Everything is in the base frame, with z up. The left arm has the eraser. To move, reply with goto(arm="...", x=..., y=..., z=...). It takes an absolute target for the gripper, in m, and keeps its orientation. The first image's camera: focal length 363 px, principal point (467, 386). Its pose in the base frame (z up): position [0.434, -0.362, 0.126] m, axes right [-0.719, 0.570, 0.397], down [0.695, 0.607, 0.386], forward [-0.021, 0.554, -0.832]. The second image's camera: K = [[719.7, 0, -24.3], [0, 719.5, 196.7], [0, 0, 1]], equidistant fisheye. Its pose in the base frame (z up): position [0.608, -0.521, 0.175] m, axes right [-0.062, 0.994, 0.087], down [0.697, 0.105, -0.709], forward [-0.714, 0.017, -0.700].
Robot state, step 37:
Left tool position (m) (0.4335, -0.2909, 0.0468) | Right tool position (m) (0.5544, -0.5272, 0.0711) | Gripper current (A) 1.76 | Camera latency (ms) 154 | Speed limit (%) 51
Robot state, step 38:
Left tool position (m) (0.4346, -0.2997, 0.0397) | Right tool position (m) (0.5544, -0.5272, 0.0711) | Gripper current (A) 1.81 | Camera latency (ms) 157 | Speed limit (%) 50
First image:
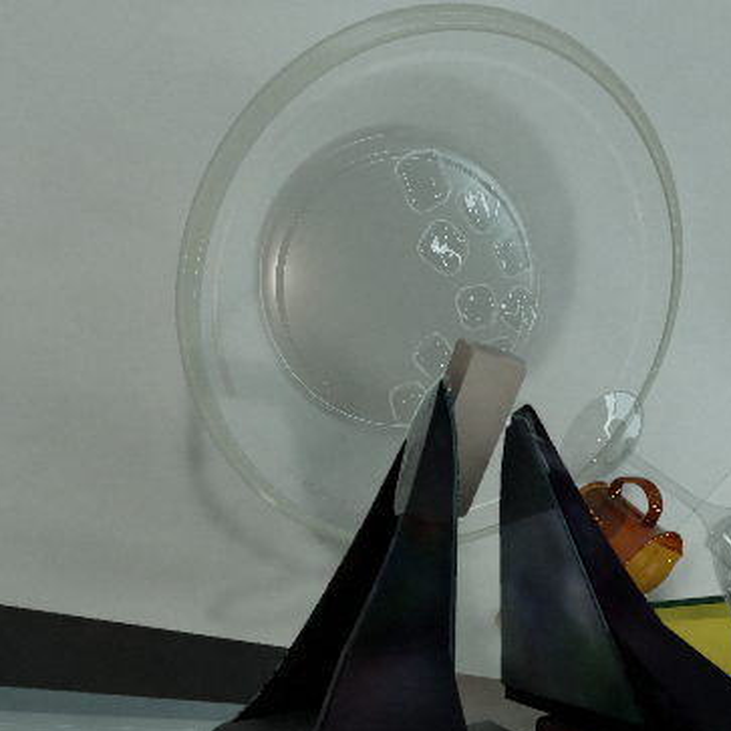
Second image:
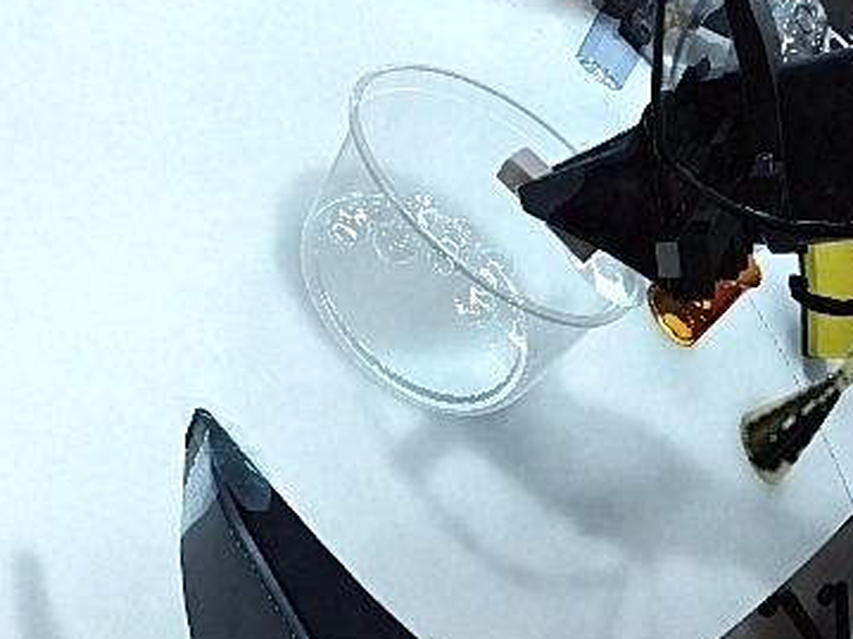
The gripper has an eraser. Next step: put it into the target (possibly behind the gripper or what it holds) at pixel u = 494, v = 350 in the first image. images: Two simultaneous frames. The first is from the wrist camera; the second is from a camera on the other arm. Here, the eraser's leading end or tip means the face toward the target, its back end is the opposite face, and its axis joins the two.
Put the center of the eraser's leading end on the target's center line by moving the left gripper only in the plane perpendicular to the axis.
goto(arm="left", x=0.4112, y=-0.3076, z=0.0397)
